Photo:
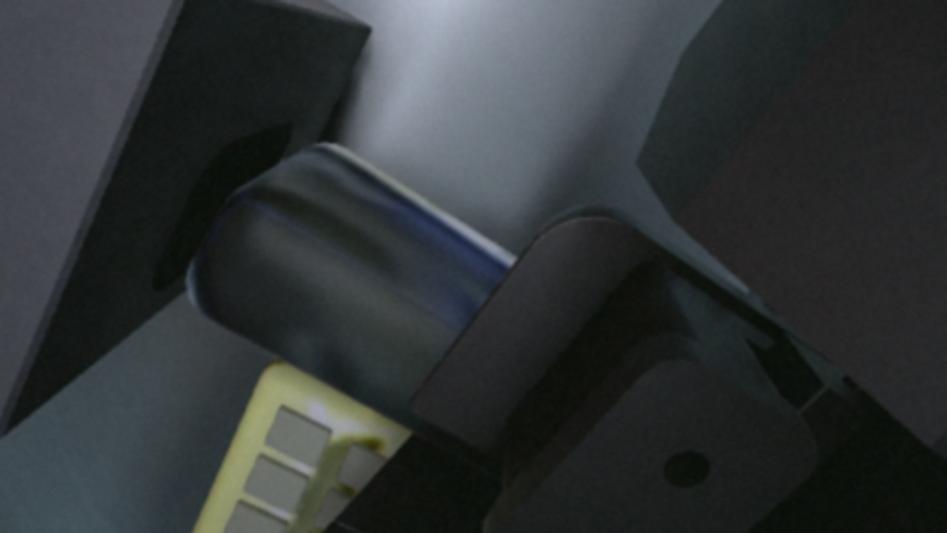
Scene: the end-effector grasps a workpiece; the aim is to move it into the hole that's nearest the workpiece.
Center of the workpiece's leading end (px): (250, 202)
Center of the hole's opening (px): (234, 196)
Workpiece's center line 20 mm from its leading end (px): (341, 256)
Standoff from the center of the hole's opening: 3 mm
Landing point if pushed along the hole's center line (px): (234, 194)
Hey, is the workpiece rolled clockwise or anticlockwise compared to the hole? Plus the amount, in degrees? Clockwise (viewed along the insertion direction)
Anticlockwise, 7°
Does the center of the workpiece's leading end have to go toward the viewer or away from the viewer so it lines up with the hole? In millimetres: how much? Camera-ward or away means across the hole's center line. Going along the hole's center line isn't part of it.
0 mm
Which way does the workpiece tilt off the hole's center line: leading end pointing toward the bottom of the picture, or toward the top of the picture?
Up
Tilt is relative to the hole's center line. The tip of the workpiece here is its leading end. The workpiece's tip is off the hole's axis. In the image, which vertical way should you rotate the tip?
Down
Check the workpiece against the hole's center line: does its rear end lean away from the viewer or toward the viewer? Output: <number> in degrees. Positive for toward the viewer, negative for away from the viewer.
0
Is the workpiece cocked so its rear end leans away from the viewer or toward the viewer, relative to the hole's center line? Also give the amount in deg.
0°
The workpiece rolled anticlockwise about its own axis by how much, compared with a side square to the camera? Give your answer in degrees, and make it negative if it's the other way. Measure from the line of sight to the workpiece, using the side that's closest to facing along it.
30
